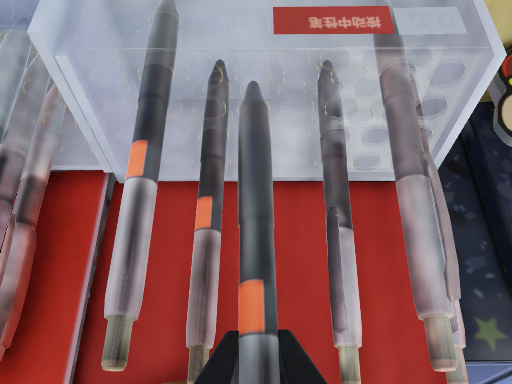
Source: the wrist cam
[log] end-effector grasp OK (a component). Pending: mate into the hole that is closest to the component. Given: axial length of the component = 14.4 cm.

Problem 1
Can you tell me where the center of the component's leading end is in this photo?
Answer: (253, 82)

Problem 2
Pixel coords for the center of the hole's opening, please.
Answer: (252, 76)

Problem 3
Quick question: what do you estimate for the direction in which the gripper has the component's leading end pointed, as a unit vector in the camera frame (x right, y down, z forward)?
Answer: [-0.02, -0.84, 0.54]

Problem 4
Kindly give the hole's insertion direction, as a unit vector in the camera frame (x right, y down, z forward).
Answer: [0.00, -0.84, 0.54]

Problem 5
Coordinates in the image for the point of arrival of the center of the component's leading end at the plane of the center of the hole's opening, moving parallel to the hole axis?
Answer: (253, 80)

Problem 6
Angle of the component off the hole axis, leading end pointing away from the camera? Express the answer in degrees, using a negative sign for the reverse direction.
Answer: 0

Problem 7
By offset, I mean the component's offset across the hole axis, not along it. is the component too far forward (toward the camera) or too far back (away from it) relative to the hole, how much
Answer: too far back, 2 mm

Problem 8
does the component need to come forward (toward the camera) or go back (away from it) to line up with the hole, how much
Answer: forward, 2 mm

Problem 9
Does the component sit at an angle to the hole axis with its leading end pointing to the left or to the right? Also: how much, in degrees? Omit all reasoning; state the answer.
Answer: Left, 1 degree

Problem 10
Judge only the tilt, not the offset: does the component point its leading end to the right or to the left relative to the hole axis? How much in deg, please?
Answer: Left, 1 degree
